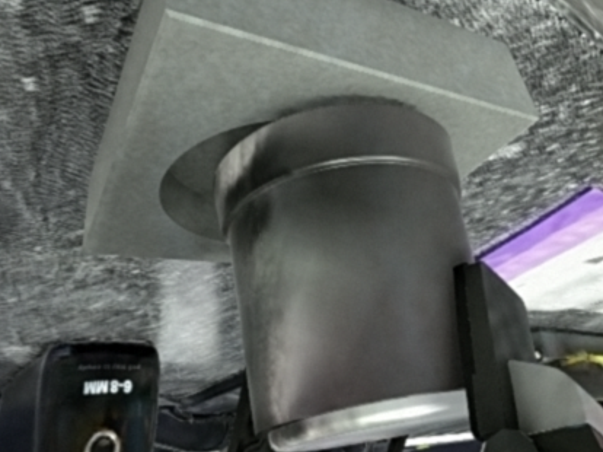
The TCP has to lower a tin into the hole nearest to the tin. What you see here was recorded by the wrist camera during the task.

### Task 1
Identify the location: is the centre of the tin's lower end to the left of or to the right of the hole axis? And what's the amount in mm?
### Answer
17 mm right
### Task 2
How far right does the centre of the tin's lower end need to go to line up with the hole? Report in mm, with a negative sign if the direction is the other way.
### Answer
-17
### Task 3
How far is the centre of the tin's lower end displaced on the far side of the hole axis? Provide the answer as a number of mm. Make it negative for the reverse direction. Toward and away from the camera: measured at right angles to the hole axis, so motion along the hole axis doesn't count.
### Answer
-11
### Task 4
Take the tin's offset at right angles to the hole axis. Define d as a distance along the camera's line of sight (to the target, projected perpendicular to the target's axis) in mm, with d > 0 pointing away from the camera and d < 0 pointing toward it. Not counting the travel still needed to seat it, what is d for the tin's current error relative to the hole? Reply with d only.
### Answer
-11
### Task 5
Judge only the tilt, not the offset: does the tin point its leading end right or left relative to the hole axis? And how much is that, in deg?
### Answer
0 deg
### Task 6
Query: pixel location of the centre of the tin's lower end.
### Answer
(334, 177)
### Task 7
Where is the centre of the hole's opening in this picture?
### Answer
(282, 193)
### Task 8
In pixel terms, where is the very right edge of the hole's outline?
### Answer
(399, 176)
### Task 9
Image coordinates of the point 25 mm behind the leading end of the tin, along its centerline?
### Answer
(348, 251)
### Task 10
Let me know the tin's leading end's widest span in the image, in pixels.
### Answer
244
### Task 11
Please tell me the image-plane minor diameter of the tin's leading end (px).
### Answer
123
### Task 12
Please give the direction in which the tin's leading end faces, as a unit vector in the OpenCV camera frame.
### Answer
[-0.15, -0.85, 0.51]
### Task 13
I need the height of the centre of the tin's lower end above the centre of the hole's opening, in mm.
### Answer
3
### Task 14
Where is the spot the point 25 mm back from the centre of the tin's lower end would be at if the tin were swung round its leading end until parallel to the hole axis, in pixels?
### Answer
(347, 251)
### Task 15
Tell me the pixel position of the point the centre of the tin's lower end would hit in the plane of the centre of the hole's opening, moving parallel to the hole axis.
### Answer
(332, 168)
